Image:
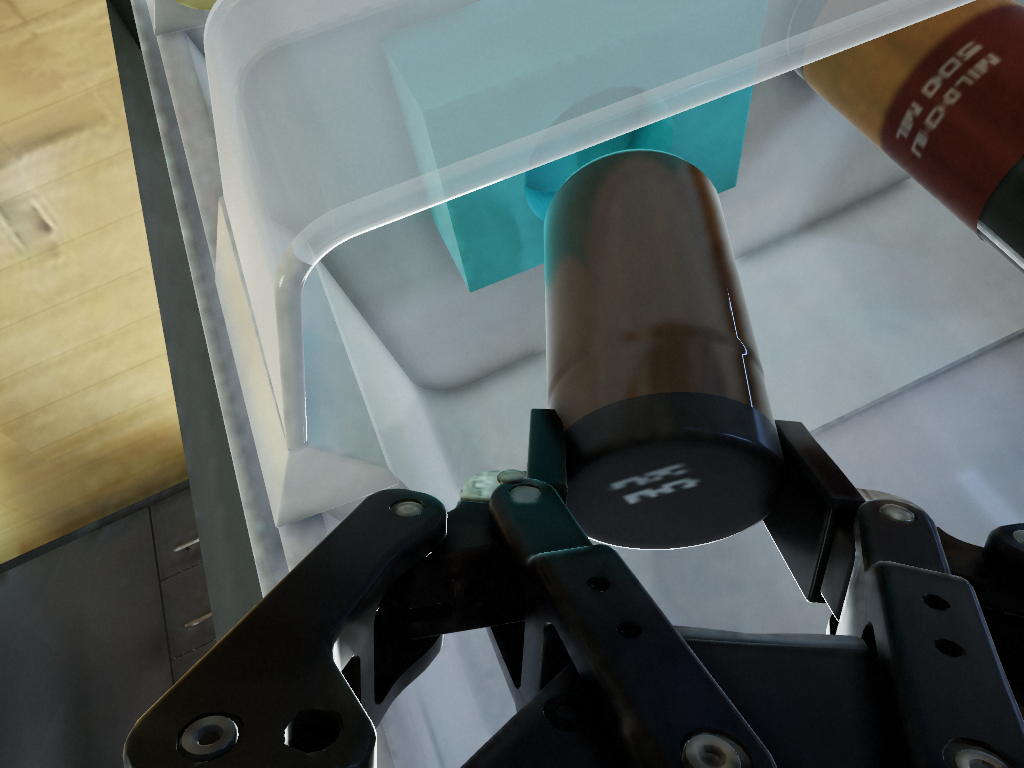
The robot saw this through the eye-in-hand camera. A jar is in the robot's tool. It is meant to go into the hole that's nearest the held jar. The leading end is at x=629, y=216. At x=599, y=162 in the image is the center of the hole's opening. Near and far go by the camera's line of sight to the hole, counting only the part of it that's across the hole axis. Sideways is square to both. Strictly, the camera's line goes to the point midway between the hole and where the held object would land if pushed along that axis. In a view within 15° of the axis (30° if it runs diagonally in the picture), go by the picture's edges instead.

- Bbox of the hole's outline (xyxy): [524, 86, 673, 228]
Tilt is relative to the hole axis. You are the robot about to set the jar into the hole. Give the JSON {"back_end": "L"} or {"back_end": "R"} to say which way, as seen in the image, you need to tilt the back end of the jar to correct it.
{"back_end": "R"}
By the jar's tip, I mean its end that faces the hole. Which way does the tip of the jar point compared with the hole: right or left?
Right
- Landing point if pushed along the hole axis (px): x=591, y=164
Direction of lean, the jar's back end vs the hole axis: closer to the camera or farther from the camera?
Closer
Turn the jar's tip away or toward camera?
toward
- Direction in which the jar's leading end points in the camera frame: [0.01, -0.78, 0.62]
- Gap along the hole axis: 24.8 mm
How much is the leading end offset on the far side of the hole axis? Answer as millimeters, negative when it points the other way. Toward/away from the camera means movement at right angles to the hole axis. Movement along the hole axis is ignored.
-1.7
